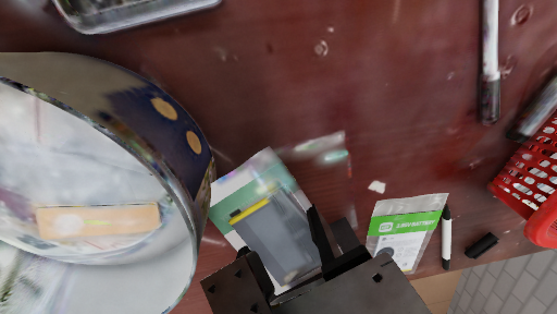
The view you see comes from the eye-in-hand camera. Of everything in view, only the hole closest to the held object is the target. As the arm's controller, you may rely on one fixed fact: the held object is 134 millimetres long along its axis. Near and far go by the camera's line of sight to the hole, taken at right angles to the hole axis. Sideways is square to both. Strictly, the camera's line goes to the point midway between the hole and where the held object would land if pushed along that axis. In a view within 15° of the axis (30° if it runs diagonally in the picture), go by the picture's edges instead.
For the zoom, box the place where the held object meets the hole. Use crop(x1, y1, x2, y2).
crop(180, 100, 390, 310)
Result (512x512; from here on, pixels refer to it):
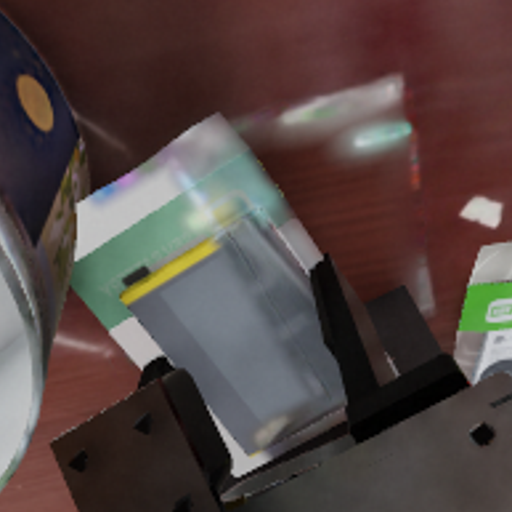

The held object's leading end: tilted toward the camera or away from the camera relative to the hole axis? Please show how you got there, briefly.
Leading end at x=321, y=434
50 mm back along its center line: x=252, y=345
If it were straight, that would be at x=266, y=363
The difference has a component of 26.4 px away from the camera
At about 1.99 px/mm, that's 26.4 / 1.99 = 13.3 mm
Its back end leans asin(13.3 / 50) = 15° that way, so its leading end points toward the camera
Final answer: toward
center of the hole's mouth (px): x=311, y=458
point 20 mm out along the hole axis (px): x=290, y=433
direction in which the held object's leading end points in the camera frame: [0.57, 0.80, 0.19]
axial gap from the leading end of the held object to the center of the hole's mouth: 6.3 mm
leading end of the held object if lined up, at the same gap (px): x=305, y=450
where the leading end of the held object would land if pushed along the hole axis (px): x=327, y=442
